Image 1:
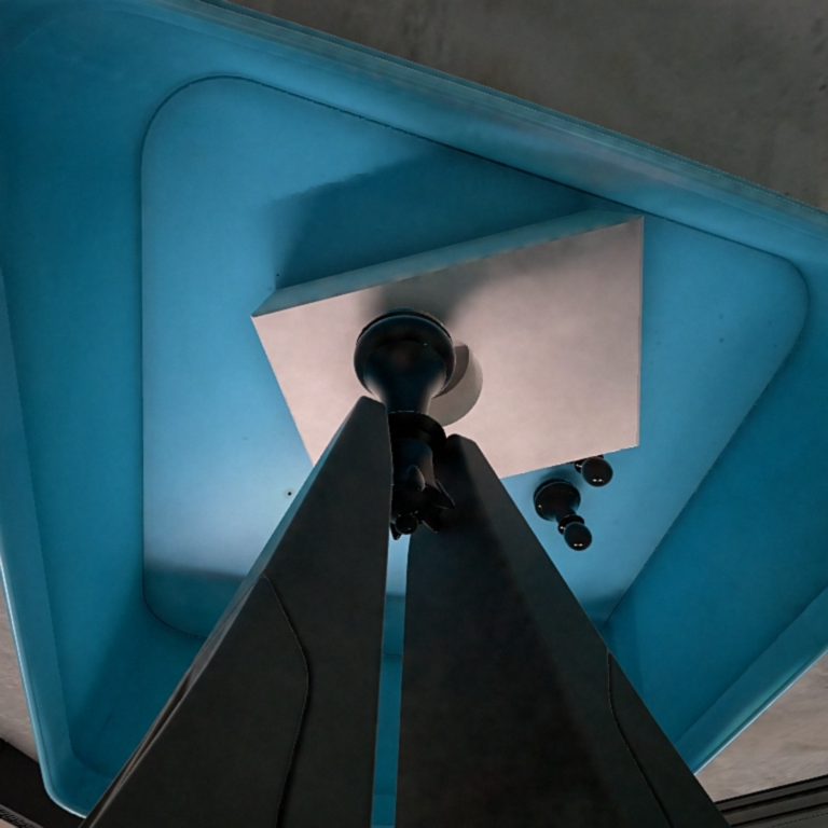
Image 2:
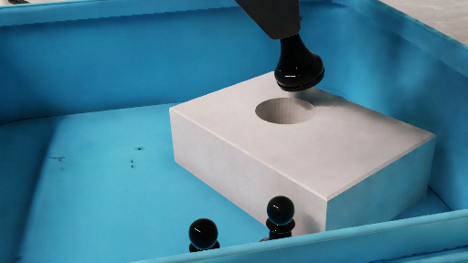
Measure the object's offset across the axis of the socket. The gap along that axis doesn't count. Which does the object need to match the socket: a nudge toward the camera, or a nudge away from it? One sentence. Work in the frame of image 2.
It needs a nudge toward the camera.

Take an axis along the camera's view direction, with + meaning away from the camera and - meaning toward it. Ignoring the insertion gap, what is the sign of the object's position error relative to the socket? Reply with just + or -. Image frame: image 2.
+

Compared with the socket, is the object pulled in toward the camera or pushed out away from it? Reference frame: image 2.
Pushed out

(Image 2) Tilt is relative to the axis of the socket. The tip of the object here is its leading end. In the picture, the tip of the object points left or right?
right

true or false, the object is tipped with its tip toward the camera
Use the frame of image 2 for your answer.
false

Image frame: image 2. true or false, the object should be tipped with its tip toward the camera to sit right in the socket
true

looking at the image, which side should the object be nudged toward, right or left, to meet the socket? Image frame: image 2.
left
